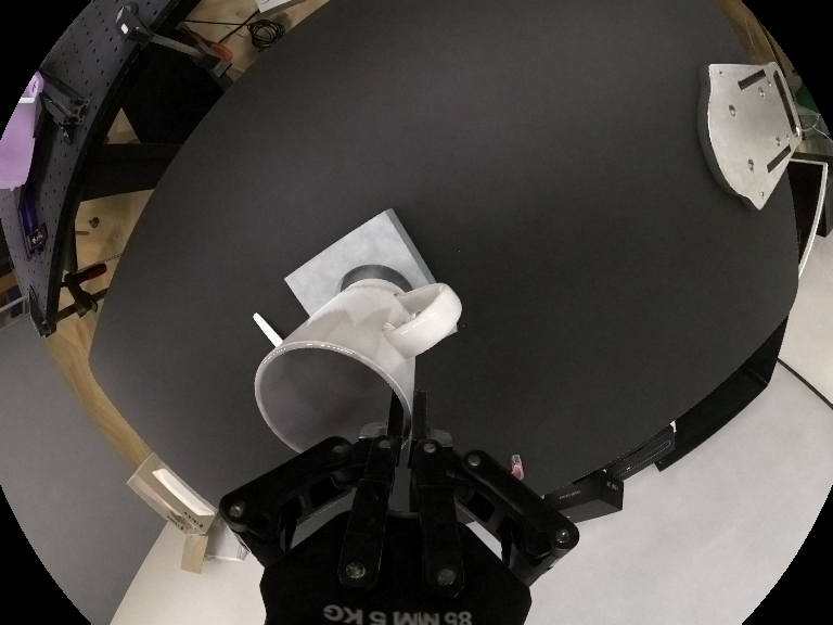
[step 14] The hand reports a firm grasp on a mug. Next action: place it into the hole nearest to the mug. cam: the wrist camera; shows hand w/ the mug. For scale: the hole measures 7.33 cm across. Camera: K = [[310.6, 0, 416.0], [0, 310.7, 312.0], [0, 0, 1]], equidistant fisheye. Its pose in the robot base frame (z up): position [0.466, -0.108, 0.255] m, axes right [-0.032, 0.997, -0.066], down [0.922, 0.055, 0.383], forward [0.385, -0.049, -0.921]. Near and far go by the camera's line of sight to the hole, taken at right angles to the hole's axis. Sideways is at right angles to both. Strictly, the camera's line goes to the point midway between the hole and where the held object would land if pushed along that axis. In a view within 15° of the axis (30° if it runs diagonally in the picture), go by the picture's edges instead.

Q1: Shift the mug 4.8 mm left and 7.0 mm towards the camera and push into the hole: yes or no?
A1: Yes. It's already straight, so go ahead.
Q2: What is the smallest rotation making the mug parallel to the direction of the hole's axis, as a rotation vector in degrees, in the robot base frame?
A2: [-1, 0, 0]
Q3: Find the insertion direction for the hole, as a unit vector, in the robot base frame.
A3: [0.00, 0.00, -1.00]
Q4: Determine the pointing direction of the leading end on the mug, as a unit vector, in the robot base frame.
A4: [0.00, 0.01, -1.00]
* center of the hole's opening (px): (374, 305)
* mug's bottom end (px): (375, 316)
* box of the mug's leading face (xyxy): [337, 278, 415, 351]
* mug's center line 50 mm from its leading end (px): (362, 343)
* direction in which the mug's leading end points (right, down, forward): [0.08, -0.38, 0.92]
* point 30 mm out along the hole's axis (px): (367, 320)
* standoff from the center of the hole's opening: 3.1 mm
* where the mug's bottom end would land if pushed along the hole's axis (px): (376, 315)
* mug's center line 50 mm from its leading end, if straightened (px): (362, 344)
